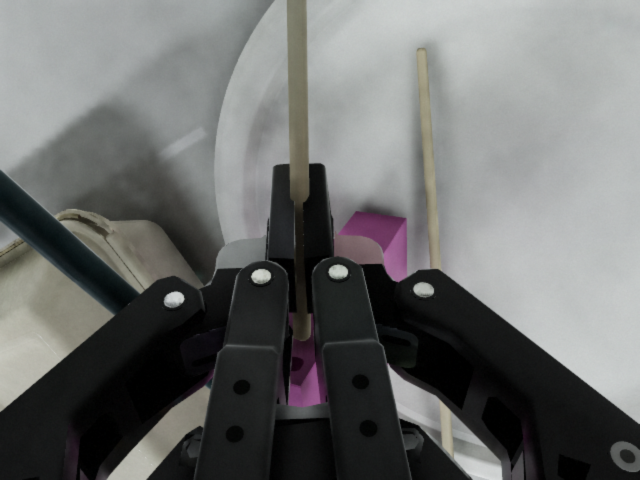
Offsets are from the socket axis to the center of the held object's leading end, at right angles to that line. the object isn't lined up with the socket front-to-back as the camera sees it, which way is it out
back, away from the camera

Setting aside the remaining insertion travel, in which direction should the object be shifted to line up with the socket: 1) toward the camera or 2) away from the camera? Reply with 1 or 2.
1

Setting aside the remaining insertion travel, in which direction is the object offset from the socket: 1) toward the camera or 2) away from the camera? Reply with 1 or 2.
2

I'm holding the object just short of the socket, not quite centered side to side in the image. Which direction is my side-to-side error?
Rightward.

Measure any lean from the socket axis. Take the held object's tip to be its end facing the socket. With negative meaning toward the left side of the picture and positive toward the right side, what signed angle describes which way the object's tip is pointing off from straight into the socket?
-6°

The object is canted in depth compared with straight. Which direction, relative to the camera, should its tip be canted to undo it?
Away from the camera
